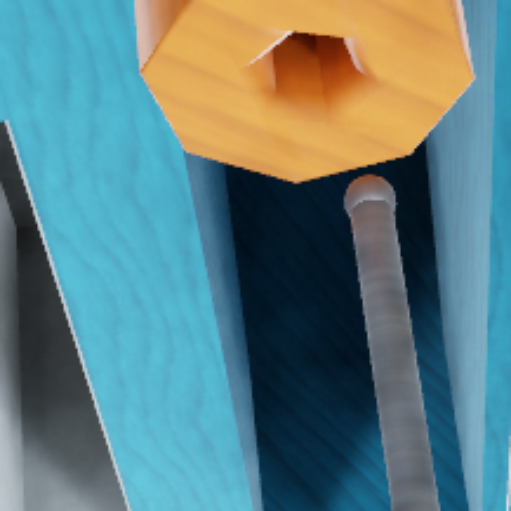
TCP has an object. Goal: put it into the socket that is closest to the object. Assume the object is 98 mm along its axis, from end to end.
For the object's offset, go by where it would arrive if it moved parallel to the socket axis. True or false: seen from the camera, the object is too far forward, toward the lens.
False

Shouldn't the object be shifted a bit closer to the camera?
Yes

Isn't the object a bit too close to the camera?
No

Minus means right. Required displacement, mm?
3.0 mm

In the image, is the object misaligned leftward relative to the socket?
No

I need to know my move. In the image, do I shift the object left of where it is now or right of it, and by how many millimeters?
Left of it, 3.0 mm
